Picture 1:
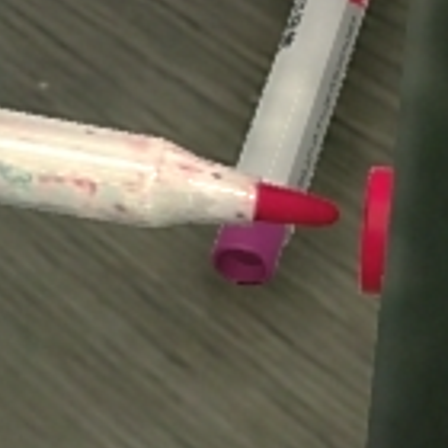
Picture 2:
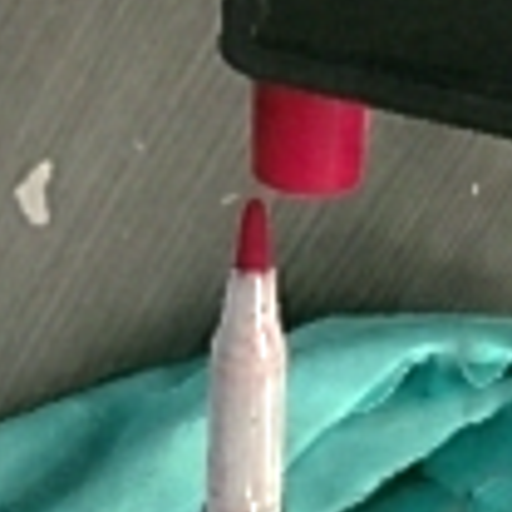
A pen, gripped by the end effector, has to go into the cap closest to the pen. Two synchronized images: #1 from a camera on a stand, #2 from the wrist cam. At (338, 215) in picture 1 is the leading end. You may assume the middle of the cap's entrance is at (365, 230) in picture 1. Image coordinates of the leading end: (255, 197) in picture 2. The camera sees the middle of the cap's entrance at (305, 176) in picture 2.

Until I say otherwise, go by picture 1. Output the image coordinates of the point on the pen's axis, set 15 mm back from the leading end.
(168, 185)

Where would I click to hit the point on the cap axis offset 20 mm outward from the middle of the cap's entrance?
(129, 210)

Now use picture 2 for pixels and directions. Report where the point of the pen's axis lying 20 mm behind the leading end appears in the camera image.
(247, 383)

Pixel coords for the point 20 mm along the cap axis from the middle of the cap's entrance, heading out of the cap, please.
(294, 358)

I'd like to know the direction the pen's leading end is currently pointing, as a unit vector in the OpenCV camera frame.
[0.05, -0.87, -0.49]

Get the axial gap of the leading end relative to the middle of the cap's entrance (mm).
3

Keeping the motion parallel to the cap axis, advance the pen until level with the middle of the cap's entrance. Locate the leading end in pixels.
(256, 172)

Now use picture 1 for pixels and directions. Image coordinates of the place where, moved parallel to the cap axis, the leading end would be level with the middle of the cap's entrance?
(369, 218)

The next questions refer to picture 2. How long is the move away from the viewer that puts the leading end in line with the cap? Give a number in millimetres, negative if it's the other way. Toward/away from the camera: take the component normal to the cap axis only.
0

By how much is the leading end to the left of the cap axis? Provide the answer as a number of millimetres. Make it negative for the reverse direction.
5

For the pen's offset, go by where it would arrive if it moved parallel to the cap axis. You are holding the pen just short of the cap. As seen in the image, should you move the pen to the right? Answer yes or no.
Yes

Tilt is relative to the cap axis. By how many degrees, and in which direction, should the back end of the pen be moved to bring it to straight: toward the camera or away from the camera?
5.6°, away from the camera

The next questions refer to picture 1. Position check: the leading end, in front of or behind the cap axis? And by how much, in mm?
5 mm behind

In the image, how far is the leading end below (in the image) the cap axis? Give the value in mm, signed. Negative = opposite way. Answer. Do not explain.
-1

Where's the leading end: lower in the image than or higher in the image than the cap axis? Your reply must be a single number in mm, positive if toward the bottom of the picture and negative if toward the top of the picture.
-1
